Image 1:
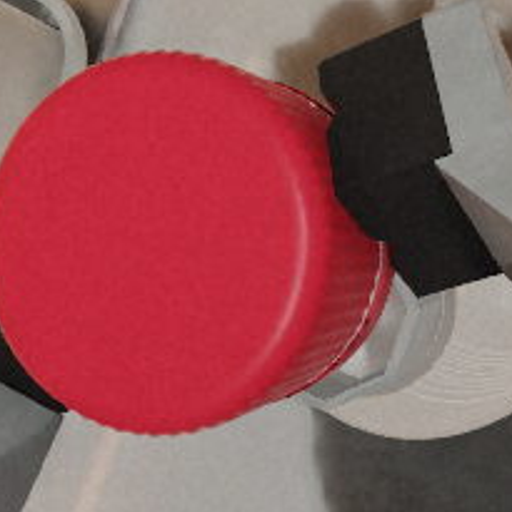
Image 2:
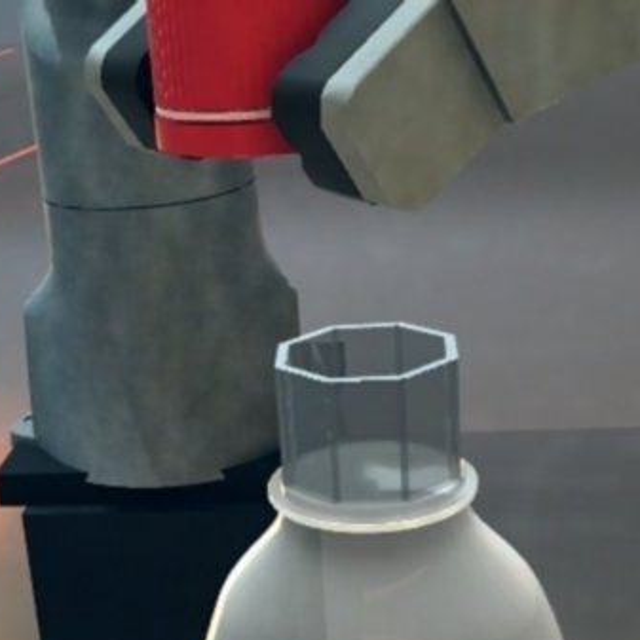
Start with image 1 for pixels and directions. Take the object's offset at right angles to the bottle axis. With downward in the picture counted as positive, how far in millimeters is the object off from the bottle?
-9.3 mm

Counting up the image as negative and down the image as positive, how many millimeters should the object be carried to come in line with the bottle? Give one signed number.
+9.3 mm

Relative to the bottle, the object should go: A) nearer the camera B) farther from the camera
B

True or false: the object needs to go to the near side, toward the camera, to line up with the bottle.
False

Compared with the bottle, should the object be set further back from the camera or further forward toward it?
Further back
